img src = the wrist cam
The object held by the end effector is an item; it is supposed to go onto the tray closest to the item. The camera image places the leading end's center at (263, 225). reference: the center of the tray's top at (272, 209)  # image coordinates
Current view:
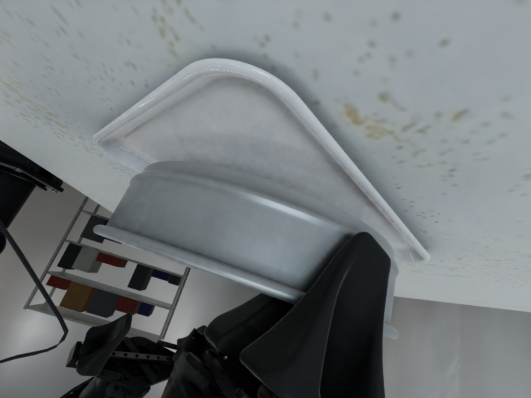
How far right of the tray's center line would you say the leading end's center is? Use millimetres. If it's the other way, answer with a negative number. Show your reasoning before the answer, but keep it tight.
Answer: Leading end at (263, 225), tray at (272, 209)
Gap along the axis ≈ 18.0 mm
Pushed straight on, it lands at (269, 204)
Its miss has a component of 4.2 px left
Scale that way ≈ 1.18 px/mm
Offset = 4.2 / 1.18 = 3.6 mm
Answer: -3.6
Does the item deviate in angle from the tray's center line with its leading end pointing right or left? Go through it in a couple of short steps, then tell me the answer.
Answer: Leading end at (263, 225)
30 mm back along its center line: (250, 261)
If it were straight, that would be at (251, 261)
The difference has a component of 1.2 px left
At about 1.31 px/mm, that's 1.2 / 1.31 = 0.9 mm
Its tail end leans asin(0.9 / 30) = 2° that way, so its leading end points right
Answer: right
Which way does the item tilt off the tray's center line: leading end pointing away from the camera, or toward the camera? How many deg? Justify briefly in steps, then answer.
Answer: If it were straight, the item would be seen about 77° from end-on
It's seen about 77° from end-on
Its tail end leans 77 - 77 = 0°
Answer: 0 degrees
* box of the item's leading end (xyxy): [143, 159, 394, 265]
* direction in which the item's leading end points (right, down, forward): [0.31, -0.90, 0.32]
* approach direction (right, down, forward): [0.28, -0.90, 0.32]
